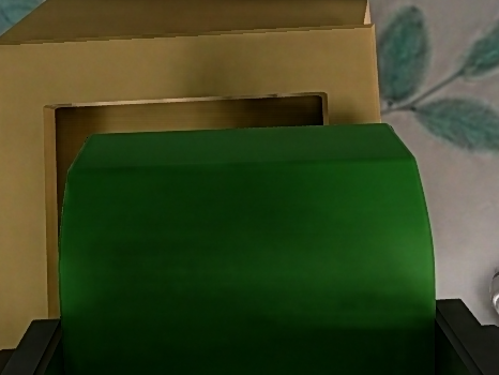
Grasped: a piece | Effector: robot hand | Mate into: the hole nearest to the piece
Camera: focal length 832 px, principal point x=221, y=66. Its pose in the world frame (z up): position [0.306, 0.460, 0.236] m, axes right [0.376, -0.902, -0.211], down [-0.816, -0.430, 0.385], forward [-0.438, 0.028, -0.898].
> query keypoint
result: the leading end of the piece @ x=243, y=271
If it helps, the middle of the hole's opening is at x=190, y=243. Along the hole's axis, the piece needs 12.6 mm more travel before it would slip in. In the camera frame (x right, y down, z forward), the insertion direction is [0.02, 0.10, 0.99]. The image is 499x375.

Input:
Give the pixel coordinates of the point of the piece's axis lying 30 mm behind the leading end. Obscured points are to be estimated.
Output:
x=248, y=343
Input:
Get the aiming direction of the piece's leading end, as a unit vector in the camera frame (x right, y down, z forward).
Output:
[0.00, -0.18, 0.98]
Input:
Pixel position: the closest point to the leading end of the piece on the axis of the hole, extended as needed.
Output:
x=187, y=250
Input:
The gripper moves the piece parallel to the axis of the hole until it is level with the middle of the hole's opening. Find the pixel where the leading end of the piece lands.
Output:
x=243, y=263
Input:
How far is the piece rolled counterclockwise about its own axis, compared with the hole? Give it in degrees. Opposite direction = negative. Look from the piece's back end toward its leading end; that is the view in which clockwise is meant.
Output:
-0.6
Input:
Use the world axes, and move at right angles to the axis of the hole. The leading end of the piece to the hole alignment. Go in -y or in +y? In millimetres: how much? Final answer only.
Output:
+y, 12.7 mm
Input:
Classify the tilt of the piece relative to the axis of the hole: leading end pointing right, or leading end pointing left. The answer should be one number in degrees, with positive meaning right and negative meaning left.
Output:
-1.1
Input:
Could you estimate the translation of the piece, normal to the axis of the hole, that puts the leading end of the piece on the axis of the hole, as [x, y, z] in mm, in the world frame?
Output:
[-1.3, 12.7, 0.3]
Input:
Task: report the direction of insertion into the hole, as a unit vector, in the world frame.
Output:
[-0.51, -0.04, -0.86]
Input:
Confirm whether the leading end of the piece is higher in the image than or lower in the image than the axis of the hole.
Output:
lower
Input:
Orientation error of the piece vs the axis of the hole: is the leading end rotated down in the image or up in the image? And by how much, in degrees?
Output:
up, 16.3 degrees
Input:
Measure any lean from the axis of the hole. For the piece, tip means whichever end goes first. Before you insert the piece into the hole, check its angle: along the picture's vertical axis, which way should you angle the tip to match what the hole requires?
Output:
Down
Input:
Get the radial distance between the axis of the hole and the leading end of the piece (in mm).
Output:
12.8 mm
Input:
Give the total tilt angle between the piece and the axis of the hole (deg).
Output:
16.3 degrees
